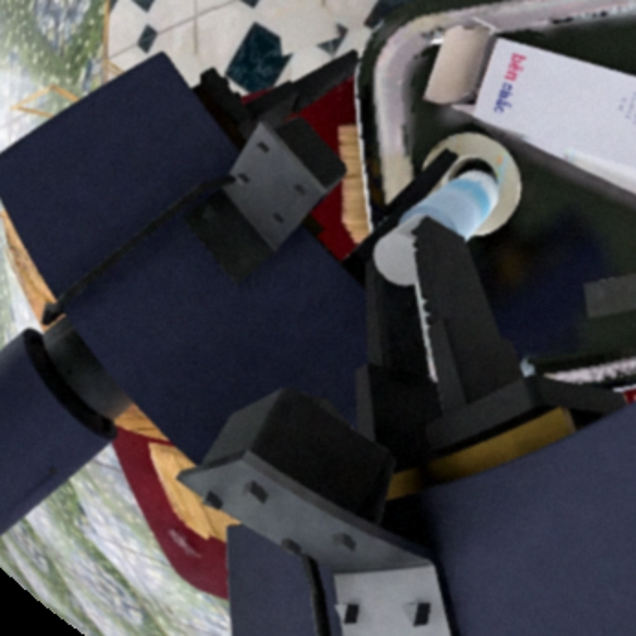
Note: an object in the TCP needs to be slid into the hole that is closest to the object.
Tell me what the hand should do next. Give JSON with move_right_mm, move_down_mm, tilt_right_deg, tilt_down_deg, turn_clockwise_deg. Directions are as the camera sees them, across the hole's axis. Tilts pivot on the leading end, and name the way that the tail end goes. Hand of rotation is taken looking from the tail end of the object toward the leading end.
{"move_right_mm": -3.8, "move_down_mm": -3.8, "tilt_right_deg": 8, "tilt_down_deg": -13, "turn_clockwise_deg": 0}
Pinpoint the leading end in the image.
(476,192)
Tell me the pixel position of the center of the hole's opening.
(469,184)
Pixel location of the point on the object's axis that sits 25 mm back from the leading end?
(460,206)
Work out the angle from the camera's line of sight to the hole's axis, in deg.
7 degrees
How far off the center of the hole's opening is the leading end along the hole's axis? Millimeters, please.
Hard to tell when looking along the axis: roughly 0 to 23 mm. A side view would help.
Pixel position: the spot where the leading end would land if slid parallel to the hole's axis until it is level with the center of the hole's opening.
(477,192)
